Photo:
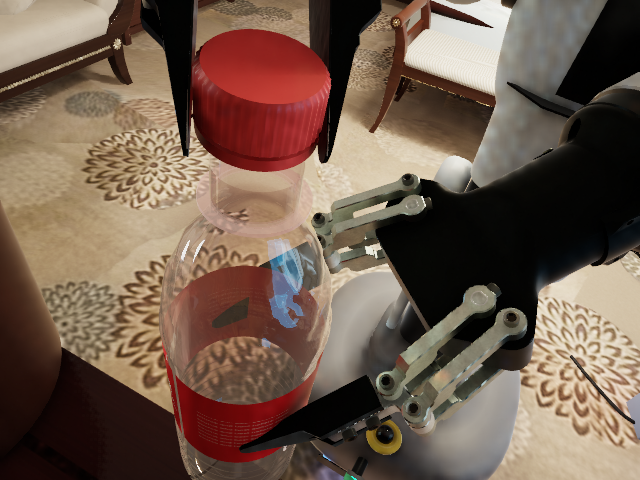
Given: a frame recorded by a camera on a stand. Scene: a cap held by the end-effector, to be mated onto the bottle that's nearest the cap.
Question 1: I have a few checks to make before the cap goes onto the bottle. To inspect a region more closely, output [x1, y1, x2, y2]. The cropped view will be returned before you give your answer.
[120, 20, 400, 300]
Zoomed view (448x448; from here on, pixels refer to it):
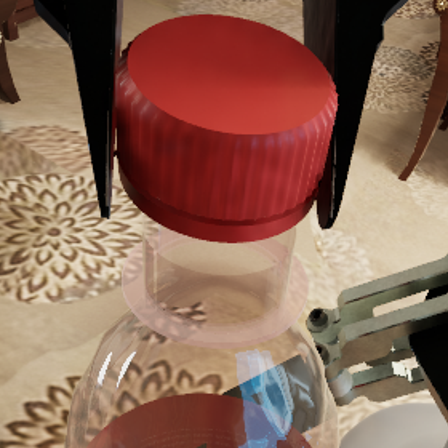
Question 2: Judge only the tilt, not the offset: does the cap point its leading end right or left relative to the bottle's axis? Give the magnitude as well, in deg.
1° left
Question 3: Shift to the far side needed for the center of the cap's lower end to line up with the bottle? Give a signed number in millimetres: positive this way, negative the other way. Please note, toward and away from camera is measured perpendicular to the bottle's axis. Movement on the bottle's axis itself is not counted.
0.1
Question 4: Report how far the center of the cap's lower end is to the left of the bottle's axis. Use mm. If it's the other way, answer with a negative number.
0.8
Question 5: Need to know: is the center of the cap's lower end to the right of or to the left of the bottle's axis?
Left
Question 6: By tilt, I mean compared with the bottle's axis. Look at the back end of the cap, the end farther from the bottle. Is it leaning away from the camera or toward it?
Toward it
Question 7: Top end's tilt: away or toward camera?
toward
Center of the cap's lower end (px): x=220, y=171
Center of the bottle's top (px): x=217, y=276
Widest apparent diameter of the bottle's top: 188 px
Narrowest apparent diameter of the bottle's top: 118 px
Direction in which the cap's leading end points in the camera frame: [-0.19, 0.59, 0.79]
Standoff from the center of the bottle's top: 20.9 mm
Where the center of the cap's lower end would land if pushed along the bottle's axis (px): x=212, y=276
